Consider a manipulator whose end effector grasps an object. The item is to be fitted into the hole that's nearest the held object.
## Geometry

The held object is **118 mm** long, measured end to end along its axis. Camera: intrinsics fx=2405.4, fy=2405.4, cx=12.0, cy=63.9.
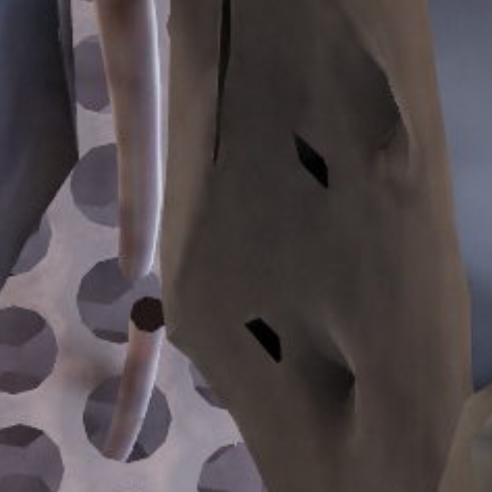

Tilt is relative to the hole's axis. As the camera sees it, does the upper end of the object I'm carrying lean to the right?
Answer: No
